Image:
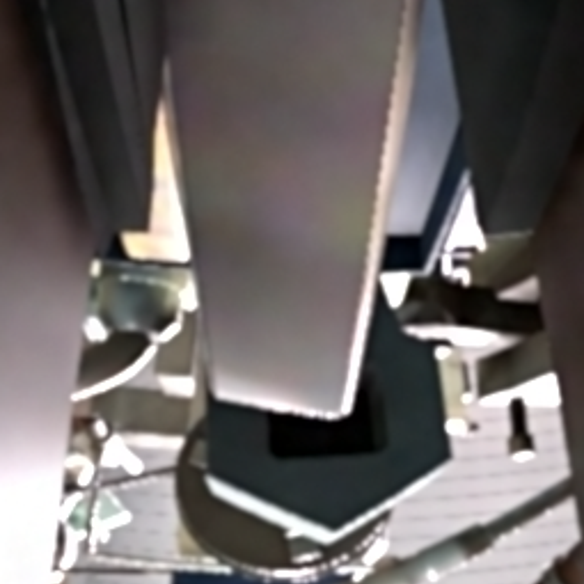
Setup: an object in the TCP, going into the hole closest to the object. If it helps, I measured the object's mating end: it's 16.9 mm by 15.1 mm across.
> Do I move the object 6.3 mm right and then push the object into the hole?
Not yet. Swing the object's rear end 7° down in the image, pivoting on its leading end. Turn it 14° counterclockwise, as seen from its rear end. Then make that move, and guide it straight in.

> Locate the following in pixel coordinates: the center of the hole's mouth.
[326, 410]

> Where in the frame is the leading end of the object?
[288, 359]

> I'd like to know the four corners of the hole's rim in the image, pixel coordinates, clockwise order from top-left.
[265, 367], [380, 360], [389, 451], [269, 459]

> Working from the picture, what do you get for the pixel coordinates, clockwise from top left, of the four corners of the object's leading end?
[236, 299], [365, 319], [346, 421], [207, 398]

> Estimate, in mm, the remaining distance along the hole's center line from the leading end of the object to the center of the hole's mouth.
Unclear when looking along the axis: about 26 to 43 mm. A look from the side would settle it.

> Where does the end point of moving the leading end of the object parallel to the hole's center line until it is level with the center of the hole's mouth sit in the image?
[285, 410]

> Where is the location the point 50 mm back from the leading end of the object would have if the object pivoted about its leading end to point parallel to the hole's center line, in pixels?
[299, 203]

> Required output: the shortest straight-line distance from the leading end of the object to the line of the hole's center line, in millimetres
6.3 mm
